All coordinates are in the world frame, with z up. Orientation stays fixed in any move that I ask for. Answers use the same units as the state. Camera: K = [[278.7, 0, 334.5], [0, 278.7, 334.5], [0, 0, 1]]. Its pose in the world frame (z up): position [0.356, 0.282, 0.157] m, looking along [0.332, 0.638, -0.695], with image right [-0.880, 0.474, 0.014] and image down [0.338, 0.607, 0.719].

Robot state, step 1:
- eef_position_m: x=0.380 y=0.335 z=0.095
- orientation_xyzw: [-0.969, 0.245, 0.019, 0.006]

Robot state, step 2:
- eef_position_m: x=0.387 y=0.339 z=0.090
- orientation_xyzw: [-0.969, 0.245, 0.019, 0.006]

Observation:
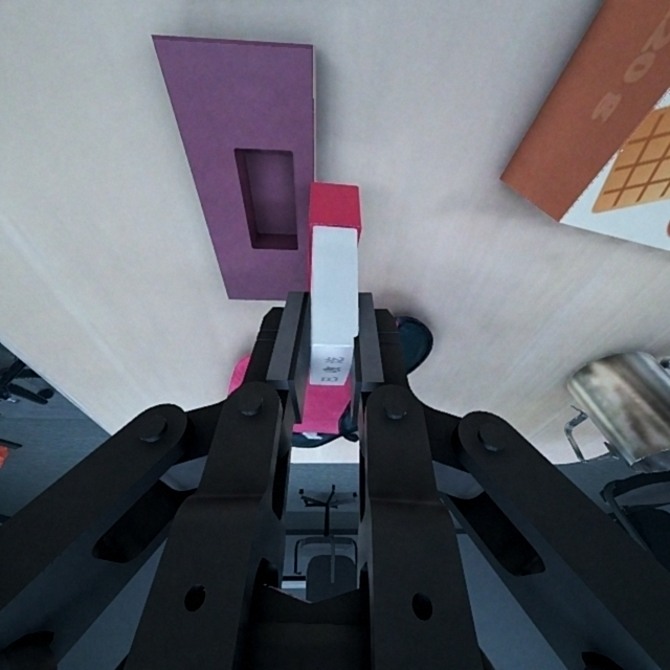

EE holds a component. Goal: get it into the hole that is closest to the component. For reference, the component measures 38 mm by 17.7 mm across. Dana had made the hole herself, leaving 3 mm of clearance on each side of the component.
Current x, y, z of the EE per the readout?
x=0.387 y=0.339 z=0.090
